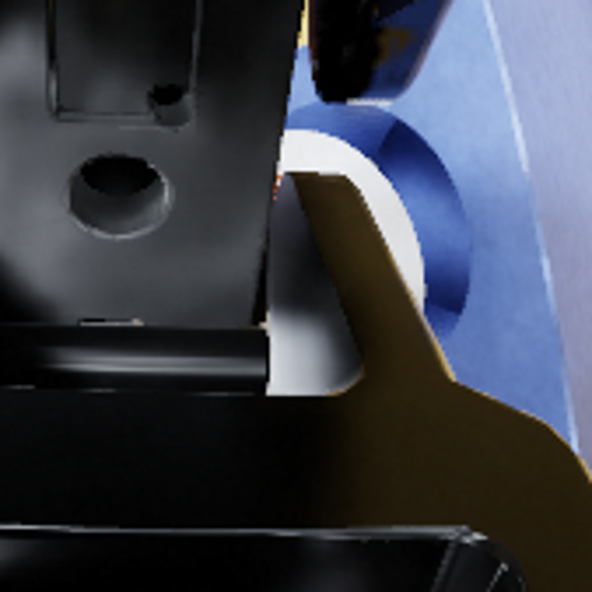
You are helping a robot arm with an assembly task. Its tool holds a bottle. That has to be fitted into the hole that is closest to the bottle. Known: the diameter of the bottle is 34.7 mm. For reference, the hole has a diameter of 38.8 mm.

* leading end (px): x=312, y=269
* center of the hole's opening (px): x=343, y=244
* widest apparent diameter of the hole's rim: 288 px
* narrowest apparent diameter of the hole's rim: 228 px
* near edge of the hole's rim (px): x=462, y=203
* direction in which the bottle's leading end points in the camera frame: [0.76, -0.16, 0.63]
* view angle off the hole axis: 37.6°
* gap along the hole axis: 9.8 mm
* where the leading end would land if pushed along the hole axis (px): x=357, y=254
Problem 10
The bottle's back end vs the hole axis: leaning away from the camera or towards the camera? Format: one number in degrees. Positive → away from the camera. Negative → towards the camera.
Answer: 4.2
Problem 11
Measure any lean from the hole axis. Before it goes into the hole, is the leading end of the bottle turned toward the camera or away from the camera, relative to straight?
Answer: toward
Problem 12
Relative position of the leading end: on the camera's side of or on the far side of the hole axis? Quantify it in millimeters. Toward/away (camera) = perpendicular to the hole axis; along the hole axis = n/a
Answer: camera's side, 1.8 mm
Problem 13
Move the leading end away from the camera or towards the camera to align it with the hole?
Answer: away
